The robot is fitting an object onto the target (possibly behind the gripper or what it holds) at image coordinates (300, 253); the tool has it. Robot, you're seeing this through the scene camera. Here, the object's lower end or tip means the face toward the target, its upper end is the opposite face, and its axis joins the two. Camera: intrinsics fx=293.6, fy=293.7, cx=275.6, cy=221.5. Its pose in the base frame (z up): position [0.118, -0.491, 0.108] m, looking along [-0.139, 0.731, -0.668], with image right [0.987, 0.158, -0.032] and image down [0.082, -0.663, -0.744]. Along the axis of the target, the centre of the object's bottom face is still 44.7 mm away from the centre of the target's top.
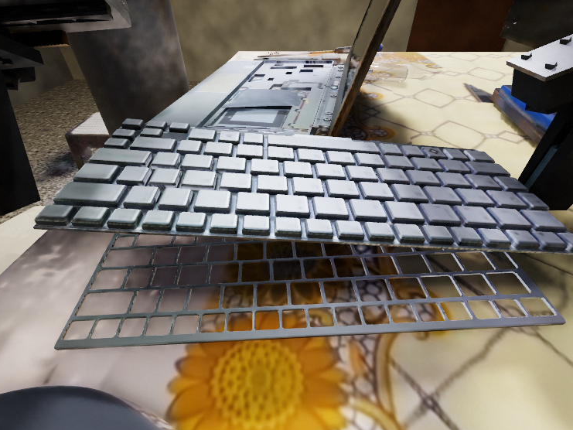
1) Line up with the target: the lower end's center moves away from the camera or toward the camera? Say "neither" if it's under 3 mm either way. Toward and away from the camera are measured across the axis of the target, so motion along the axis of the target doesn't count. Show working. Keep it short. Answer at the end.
Lower end at [319, 177], target at [300, 253]
Gap along the axis ≈ 44.7 mm
Pushed straight on, it lands at [315, 232]
Its miss has a component of 22.0 px away from the camera
Scale that way ≈ 1.08 px/mm
Offset = 22.0 / 1.08 = 20.4 mm
Answer: Toward
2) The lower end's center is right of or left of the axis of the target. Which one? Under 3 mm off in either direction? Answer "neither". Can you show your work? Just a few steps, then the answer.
Lower end at [319, 177], target at [300, 253]
Gap along the axis ≈ 44.7 mm
Pushed straight on, it lands at [315, 232]
Its miss has a component of 13.6 px right
Scale that way ≈ 1.51 px/mm
Offset = 13.6 / 1.51 = 9.0 mm
Answer: Right
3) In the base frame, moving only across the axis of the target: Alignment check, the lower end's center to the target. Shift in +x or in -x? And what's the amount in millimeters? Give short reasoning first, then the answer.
Move right ≈ -9.0 mm, along [1.00, 0.03, 0.00]
Move away from the camera ≈ -20.4 mm, along [-0.03, 1.00, 0.00]
x: -9.0 × 1.0 + -20.4 × -0.03 = -8.4 mm
Answer: 8.4 mm -x
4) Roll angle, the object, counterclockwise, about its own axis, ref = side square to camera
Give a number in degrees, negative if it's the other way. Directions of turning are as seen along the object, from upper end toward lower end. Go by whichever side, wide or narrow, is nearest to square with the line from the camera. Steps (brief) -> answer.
Across its lower end, its midline runs from [92, 162] to [520, 191]
Square to the camera, that would run from [122, 136] to [553, 226]
So it's rolled about 15° counterclockwise
Answer: 15
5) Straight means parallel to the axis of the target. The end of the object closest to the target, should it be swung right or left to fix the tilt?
It should be swung right.
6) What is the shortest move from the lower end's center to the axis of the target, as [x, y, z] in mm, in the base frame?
[-8.2, -20.7, 0.0]
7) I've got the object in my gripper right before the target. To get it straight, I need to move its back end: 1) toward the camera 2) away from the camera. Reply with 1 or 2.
1
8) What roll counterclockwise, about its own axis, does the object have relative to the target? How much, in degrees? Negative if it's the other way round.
0
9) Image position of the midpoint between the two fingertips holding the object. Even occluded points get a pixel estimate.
[537, 202]
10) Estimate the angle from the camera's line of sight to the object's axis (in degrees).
59
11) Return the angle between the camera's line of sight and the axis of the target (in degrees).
42
